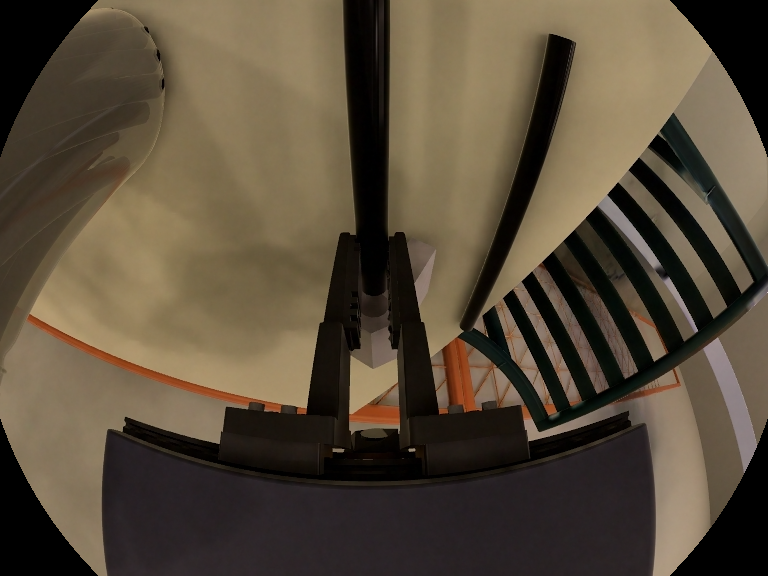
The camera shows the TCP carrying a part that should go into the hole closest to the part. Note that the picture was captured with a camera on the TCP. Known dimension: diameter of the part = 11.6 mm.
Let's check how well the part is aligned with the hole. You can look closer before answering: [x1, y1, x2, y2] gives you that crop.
[290, 210, 420, 340]
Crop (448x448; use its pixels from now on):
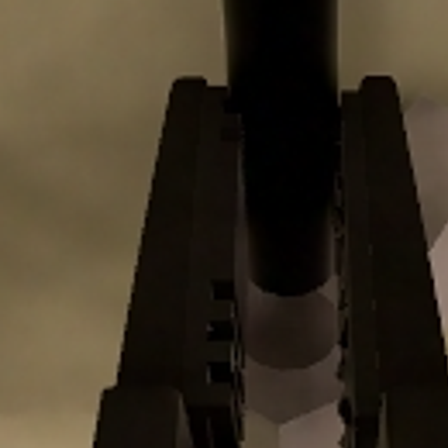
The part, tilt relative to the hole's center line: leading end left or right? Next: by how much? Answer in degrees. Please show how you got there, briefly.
Leading end at [289, 260]
30 mm back along its center line: [282, 63]
If it were straight, that would be at [285, 69]
The difference has a component of 2.8 px left
At about 9.99 px/mm, that's 2.8 / 9.99 = 0.3 mm
Its rear end leans asin(0.3 / 30) = 1° that way, so its leading end points right
Answer: 1° right
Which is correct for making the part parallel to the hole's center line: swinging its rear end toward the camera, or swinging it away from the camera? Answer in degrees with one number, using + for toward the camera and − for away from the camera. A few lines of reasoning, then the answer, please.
If it were straight, the part would be seen about 39° from end-on
It's seen about 41° from end-on
Its rear end leans 41 - 39 = 2° away from the camera, so its leading end points toward the camera
Answer: 2
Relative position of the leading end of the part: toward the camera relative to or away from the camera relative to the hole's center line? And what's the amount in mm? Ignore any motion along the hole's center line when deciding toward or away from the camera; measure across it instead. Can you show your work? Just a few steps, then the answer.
Leading end at [289, 260], hole at [287, 325]
Gap along the axis ≈ 7.9 mm
Pushed straight in, it lands at [290, 299]
Its miss has a component of 26.2 px away from the camera
Scale that way ≈ 6.31 px/mm
Offset = 26.2 / 6.31 = 4.2 mm
Answer: 4.2 mm away
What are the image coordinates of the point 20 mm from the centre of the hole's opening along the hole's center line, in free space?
[284, 220]
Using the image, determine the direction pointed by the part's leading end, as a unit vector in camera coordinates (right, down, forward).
[0.00, 0.65, 0.76]
